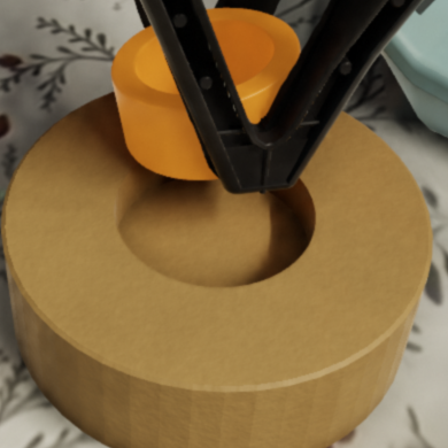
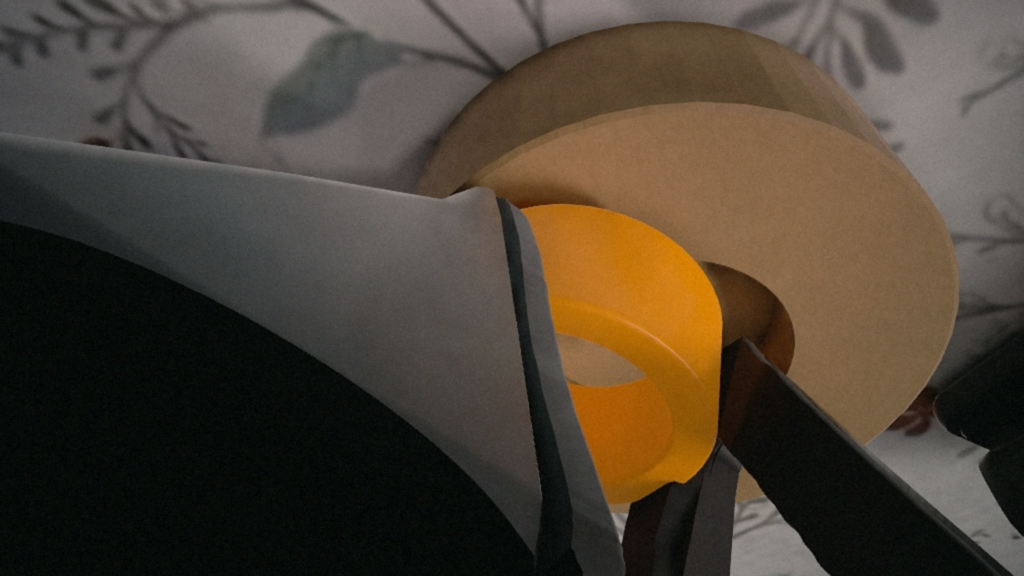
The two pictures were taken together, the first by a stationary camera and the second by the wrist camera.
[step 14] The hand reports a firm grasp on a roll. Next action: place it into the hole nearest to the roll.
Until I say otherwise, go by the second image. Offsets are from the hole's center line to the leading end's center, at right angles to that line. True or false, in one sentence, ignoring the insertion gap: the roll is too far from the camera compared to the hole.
False, it is not too far from the camera.

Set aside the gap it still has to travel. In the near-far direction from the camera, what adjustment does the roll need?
Move it farther from the camera.

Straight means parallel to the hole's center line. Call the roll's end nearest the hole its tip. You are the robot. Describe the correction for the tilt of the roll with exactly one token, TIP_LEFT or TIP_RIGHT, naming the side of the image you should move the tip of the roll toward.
TIP_LEFT

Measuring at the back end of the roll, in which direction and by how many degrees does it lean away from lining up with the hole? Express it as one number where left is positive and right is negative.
+12°
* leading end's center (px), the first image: (214, 125)
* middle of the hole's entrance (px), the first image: (214, 209)
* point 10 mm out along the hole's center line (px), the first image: (217, 174)
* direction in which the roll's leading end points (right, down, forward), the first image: [0.19, 0.77, 0.60]
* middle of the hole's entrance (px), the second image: (660, 361)
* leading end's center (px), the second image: (578, 317)
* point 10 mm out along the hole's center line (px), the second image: (668, 410)
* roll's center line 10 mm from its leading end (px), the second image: (565, 369)
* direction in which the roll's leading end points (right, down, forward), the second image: [0.25, -0.65, 0.72]
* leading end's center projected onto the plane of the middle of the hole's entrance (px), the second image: (577, 292)
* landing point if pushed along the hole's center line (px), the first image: (213, 143)
